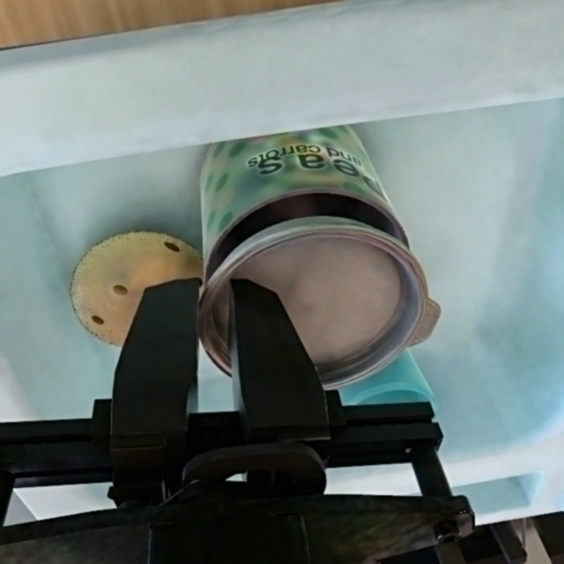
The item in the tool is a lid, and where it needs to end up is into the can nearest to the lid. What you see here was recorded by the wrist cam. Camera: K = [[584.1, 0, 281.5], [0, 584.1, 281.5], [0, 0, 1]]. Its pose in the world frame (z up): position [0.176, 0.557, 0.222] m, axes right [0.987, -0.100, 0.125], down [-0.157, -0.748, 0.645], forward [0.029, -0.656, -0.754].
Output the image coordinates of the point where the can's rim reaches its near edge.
(289, 196)
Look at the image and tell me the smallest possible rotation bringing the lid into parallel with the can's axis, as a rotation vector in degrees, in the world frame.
[0, 0, 0]
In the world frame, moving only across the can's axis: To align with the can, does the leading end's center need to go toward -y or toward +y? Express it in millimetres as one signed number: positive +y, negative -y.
0
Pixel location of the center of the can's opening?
(308, 277)
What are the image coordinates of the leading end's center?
(309, 299)
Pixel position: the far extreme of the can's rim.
(324, 342)
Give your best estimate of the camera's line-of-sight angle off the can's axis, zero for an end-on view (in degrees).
41.2°
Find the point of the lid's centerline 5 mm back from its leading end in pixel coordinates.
(312, 310)
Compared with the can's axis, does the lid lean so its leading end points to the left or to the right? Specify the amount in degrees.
right, 0.1°
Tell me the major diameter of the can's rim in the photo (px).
197 px
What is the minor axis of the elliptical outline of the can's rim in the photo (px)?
148 px
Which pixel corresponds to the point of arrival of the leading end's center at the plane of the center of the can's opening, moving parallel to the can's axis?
(304, 277)
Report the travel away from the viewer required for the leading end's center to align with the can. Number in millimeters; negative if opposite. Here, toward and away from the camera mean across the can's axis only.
0
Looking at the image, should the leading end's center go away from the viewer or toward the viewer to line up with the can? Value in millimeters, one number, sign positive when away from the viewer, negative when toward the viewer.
0
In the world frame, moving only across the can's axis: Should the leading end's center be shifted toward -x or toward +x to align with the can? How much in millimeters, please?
+x, 1 mm
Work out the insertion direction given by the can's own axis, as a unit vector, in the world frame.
[0.00, 0.00, -1.00]
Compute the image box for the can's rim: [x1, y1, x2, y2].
[210, 193, 405, 345]
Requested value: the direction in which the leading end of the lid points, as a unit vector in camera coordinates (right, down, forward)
[-0.12, -0.65, 0.75]
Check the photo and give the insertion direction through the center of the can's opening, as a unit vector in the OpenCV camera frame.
[-0.12, -0.64, 0.75]
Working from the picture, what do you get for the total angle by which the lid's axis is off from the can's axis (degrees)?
0.4°
